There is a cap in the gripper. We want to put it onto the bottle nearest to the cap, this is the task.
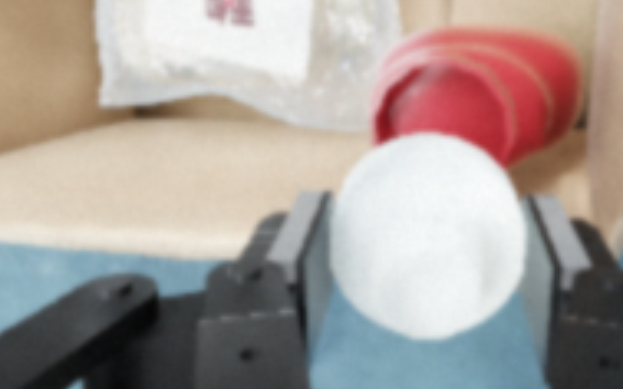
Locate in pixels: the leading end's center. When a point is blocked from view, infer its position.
(427, 221)

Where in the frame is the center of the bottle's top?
(439, 131)

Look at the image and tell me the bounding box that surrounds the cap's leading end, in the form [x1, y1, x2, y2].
[335, 132, 519, 304]

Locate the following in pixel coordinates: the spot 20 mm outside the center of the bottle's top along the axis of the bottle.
(424, 147)

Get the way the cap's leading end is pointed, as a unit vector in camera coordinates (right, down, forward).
[0.02, -0.25, 0.97]

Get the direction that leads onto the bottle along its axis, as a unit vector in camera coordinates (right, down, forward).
[0.21, -0.18, 0.96]

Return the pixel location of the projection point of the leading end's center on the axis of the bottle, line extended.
(427, 143)

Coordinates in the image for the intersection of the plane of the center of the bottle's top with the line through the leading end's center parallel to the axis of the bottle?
(439, 202)

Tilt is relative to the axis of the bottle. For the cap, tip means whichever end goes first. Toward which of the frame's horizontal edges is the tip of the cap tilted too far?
Toward the top edge

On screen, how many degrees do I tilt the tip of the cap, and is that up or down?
4°, down

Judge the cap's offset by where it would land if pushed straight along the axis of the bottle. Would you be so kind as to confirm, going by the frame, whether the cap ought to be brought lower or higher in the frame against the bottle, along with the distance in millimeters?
Higher, 18 mm

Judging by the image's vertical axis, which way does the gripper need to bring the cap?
Up

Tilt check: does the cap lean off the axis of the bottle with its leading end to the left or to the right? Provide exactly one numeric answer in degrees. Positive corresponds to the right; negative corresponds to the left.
-11
